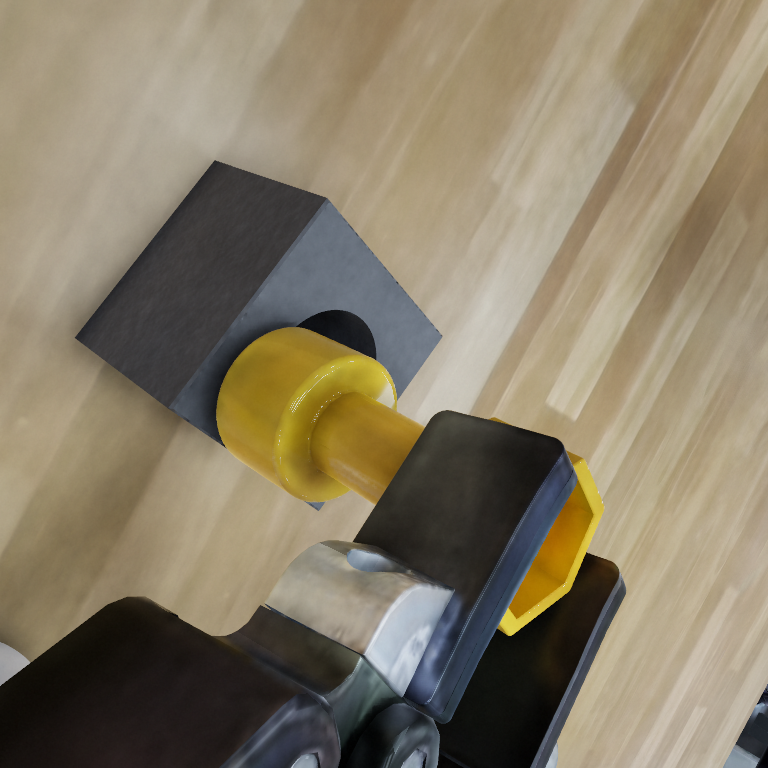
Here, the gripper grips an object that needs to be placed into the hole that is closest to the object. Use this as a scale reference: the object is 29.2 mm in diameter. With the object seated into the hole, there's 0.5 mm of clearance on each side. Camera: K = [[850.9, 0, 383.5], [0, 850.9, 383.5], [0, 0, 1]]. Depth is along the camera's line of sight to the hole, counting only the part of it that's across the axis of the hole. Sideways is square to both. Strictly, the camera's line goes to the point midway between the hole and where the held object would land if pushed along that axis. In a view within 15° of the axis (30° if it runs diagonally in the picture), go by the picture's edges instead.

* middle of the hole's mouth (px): x=322, y=378
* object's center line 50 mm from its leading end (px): x=462, y=501
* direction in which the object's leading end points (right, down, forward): [-0.67, -0.33, 0.66]
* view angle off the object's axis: 43°
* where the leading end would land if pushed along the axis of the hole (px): x=266, y=388
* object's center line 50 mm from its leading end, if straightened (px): x=457, y=509

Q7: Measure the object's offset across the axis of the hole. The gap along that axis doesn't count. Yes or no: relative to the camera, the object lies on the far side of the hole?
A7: No

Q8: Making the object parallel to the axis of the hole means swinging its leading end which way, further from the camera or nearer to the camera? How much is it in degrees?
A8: 0°

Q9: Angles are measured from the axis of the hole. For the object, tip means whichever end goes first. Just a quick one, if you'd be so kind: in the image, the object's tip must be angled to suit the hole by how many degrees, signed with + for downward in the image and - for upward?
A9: -2°

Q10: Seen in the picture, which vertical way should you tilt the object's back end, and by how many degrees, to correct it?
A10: Down, 2°
